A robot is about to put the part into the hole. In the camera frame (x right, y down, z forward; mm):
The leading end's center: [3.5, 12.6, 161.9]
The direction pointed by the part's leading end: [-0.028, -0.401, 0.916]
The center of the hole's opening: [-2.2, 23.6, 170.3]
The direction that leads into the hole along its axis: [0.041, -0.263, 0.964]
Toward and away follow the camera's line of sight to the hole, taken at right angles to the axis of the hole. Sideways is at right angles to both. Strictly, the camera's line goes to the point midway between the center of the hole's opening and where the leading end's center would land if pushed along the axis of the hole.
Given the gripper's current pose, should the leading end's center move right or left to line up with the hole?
Left
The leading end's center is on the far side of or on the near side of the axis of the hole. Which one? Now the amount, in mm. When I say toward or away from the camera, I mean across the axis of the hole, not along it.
Near side, 13.3 mm
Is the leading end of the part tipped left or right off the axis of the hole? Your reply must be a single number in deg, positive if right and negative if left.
-5
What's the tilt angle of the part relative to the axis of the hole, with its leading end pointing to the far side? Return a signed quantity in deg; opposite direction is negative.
-8
